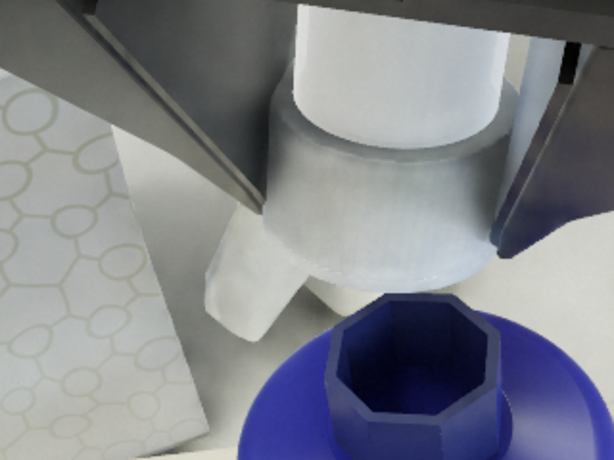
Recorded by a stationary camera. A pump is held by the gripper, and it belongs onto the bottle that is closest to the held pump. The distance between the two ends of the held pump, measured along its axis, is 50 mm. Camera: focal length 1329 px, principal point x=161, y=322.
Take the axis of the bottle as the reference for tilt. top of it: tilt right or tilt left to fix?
left

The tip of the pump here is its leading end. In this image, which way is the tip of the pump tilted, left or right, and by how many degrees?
Left, 10 degrees

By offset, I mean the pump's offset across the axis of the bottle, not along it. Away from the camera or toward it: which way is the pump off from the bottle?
away

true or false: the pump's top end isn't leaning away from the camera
false

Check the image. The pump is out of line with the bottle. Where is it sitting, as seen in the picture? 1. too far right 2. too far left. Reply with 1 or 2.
2
